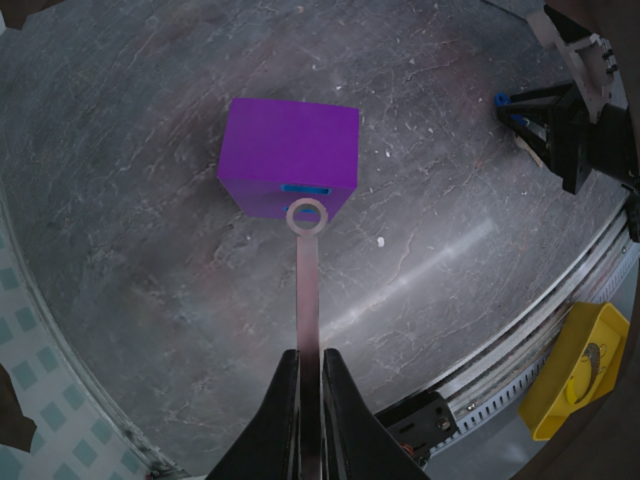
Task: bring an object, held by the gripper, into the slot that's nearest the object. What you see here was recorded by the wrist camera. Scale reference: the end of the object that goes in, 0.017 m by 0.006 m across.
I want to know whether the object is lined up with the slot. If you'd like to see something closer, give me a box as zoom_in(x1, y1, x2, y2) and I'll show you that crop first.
zoom_in(230, 150, 430, 350)
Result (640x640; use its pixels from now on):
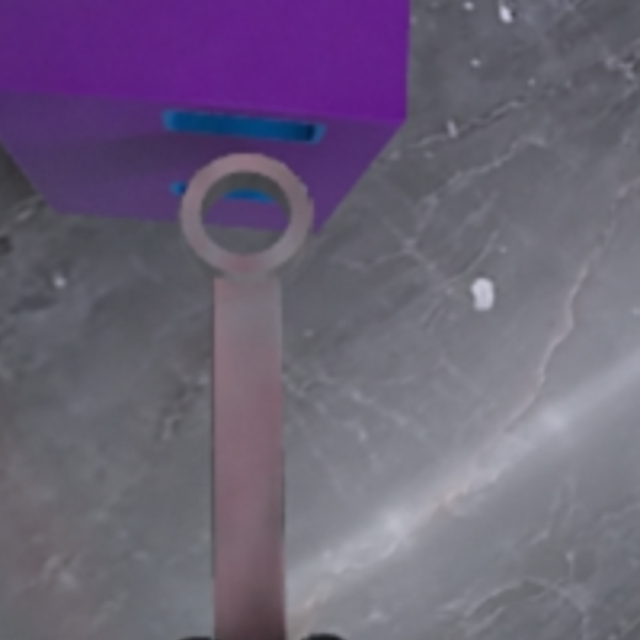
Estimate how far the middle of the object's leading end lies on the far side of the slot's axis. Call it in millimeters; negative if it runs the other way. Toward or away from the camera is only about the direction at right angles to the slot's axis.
-3.1
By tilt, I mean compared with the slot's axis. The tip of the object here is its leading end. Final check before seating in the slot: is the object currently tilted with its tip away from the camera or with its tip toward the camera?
It is tilted with its tip 11° away from the camera.
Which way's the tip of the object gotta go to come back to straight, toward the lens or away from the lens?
Toward
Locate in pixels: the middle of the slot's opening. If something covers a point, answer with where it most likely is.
[243, 127]
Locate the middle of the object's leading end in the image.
[245, 160]
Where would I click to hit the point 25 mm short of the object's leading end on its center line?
[246, 349]
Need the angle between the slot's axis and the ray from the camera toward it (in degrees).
73
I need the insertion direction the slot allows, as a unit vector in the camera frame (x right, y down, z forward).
[0.07, -0.99, 0.12]
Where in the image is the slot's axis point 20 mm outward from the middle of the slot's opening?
[231, 274]
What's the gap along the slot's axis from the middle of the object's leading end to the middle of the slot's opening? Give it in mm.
5.4 mm
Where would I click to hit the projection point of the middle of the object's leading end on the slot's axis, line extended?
[240, 165]
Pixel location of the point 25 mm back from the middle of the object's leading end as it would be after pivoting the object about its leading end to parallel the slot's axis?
[229, 353]
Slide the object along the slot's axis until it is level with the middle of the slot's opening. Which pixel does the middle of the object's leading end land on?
[248, 120]
